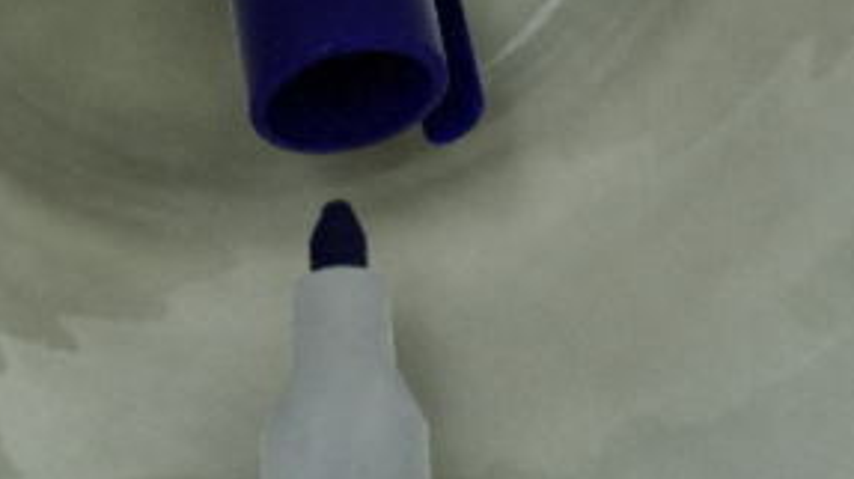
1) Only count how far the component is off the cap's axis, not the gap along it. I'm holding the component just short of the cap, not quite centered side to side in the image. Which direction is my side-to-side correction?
Rightward.

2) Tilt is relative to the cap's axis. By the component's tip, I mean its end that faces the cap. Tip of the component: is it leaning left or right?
Right.
